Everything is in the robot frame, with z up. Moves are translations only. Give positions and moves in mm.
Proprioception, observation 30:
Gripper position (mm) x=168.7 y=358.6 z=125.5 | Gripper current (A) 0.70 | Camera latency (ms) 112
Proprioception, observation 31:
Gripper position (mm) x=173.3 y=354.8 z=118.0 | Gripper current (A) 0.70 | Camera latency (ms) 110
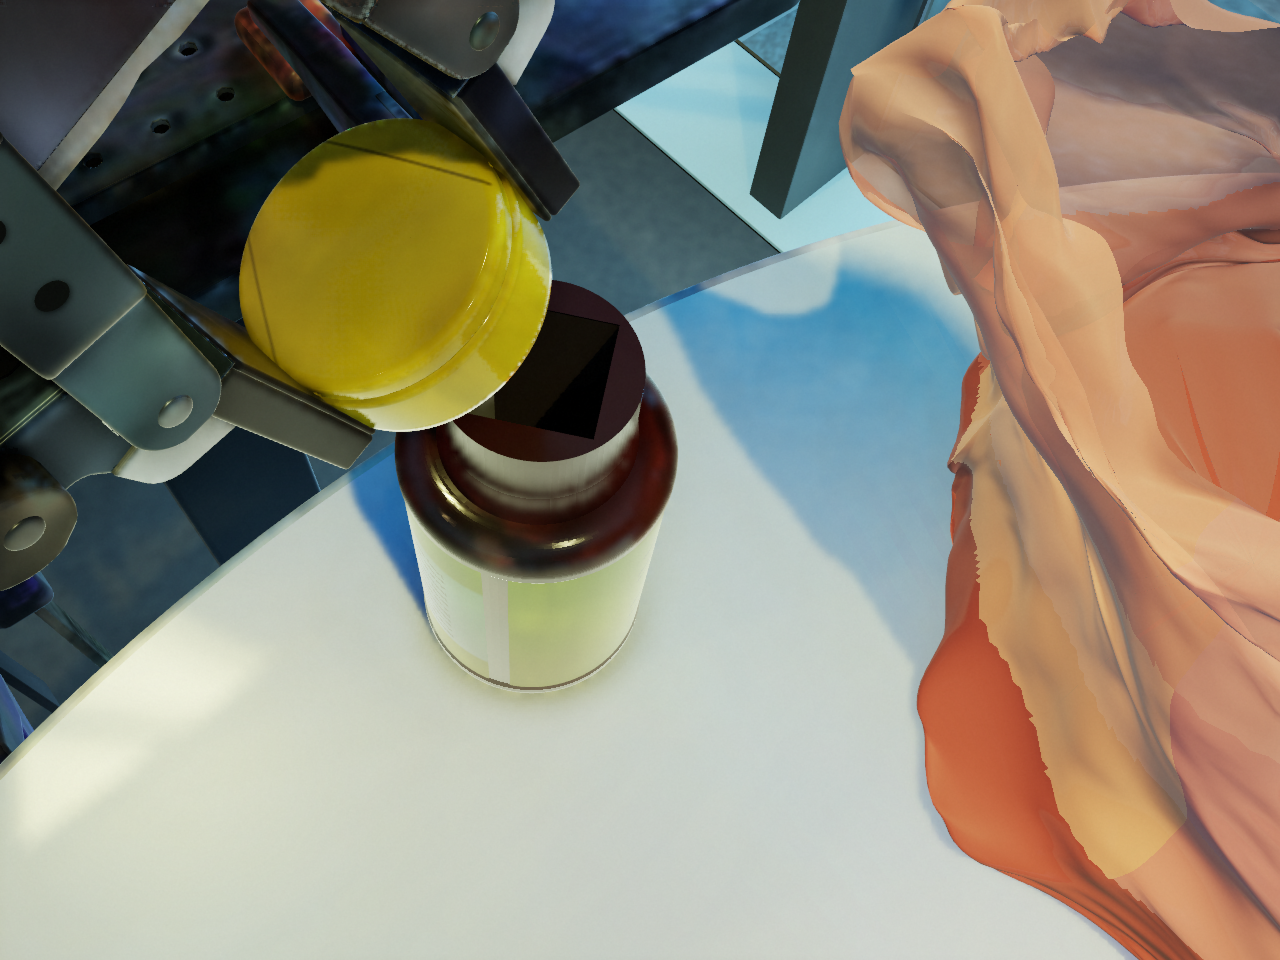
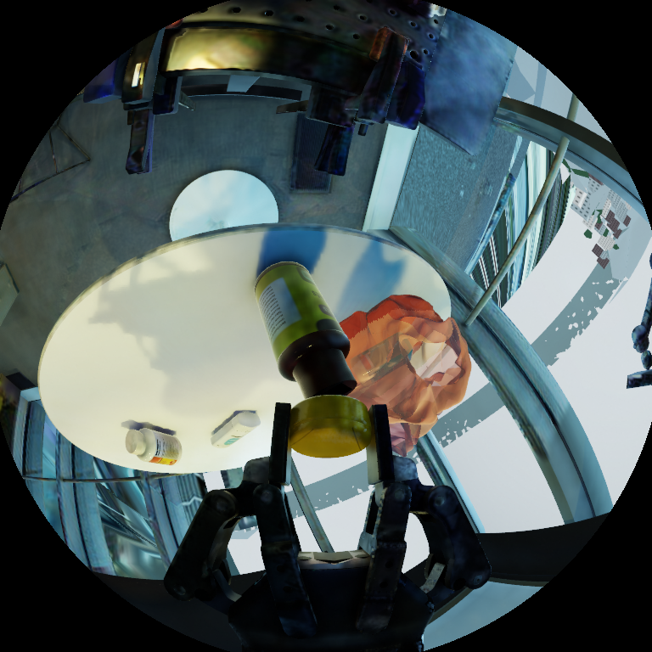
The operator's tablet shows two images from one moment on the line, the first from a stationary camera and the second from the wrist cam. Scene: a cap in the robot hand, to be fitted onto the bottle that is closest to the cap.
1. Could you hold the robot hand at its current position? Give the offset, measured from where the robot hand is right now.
x=0.0 y=0.0 z=0.0
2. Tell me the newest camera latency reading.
110 ms
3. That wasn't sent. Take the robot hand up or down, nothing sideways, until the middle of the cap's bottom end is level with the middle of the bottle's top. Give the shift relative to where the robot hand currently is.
x=0.0 y=0.0 z=-15.3
